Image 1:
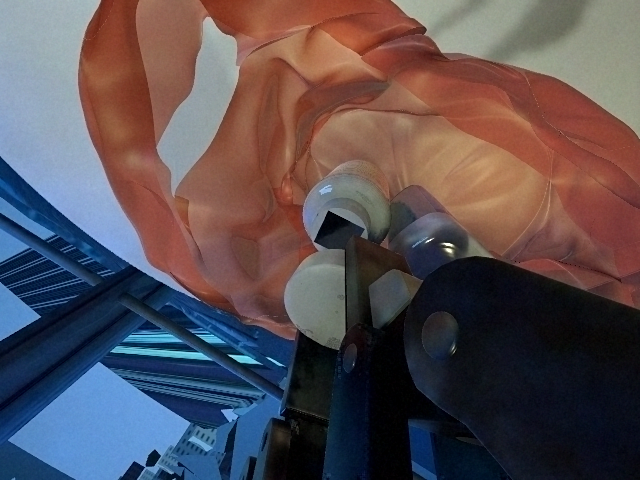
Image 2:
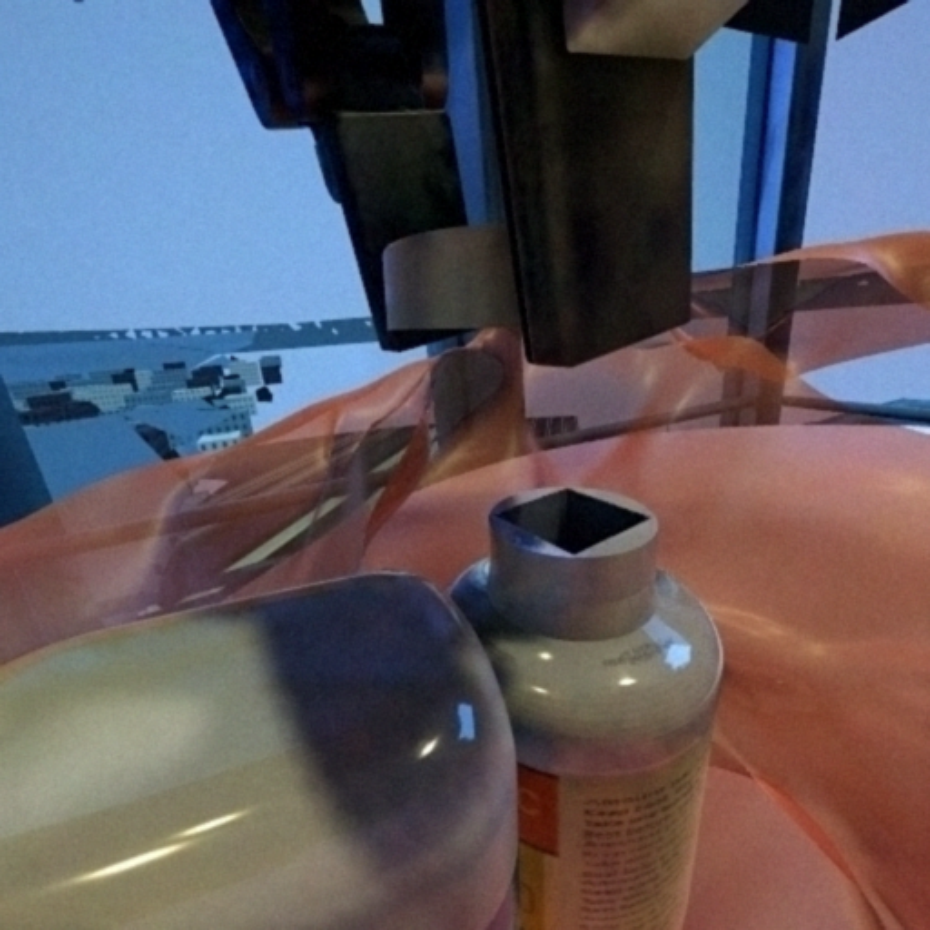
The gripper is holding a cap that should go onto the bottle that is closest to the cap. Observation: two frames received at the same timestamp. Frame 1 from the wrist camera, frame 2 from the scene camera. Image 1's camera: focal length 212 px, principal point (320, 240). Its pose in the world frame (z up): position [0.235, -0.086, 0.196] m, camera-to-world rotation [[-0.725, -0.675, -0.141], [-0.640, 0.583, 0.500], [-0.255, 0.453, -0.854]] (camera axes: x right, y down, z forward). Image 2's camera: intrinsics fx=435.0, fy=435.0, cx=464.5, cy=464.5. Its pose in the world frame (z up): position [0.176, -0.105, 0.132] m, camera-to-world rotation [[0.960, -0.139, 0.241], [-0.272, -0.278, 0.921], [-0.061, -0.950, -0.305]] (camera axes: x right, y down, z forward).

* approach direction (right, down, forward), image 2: [0.06, 0.95, 0.31]
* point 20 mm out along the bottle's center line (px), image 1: (330, 254)
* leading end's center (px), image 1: (340, 292)
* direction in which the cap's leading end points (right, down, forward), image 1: [0.28, -0.42, 0.86]
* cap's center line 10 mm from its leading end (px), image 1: (334, 310)
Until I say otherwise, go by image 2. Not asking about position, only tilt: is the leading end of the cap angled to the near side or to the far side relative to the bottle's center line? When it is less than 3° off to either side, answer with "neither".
neither
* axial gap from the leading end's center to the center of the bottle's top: 35 mm
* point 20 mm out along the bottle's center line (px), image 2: (571, 412)
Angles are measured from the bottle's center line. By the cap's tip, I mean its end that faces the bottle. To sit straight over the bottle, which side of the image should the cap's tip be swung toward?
Right
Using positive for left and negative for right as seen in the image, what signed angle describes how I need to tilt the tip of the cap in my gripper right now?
-2°
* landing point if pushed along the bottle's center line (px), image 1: (351, 249)
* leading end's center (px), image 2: (511, 327)
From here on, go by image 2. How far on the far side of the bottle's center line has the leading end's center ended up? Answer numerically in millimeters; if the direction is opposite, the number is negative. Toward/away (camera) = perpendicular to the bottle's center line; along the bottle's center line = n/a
-4
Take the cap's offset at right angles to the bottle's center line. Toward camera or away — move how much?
4 mm away from the camera.
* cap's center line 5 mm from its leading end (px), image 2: (511, 293)
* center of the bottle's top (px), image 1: (338, 235)
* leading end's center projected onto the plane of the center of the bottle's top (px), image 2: (516, 524)
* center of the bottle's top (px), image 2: (569, 515)
